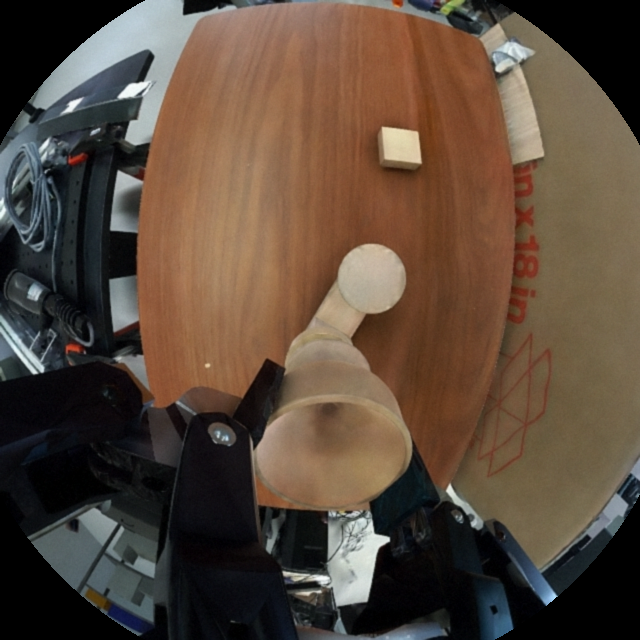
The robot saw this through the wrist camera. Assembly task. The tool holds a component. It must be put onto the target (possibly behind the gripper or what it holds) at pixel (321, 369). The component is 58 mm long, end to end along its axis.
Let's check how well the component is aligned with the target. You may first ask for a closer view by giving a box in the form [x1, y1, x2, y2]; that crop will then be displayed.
[160, 240, 430, 510]
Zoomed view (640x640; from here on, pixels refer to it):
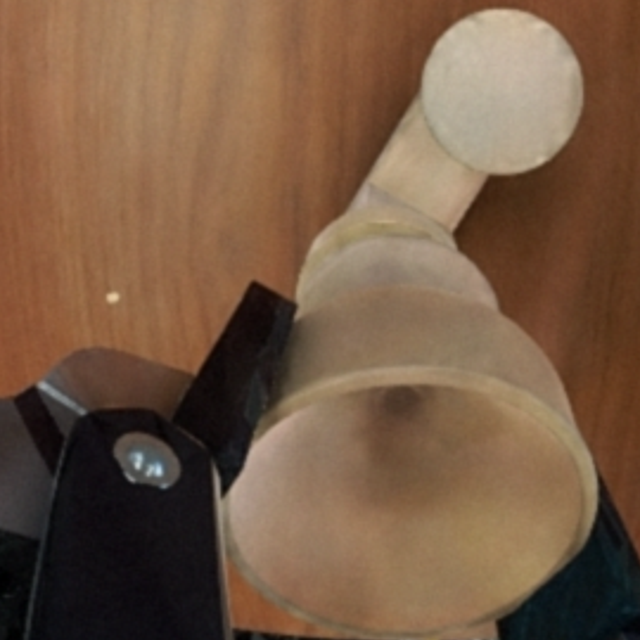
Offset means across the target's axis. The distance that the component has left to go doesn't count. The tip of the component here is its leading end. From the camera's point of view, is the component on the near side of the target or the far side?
The near side.
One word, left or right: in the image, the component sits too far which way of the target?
right
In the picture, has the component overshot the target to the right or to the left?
It has overshot to the right.
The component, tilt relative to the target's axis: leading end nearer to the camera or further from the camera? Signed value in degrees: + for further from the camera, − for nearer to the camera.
1
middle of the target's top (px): (383, 307)
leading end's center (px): (396, 329)
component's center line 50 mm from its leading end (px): (403, 493)
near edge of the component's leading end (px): (394, 231)
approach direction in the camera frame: [0.00, -0.22, 0.98]
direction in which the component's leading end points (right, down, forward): [0.01, -0.21, 0.98]
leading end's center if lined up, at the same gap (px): (383, 338)
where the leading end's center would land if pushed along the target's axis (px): (394, 298)
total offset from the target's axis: 3.3 mm
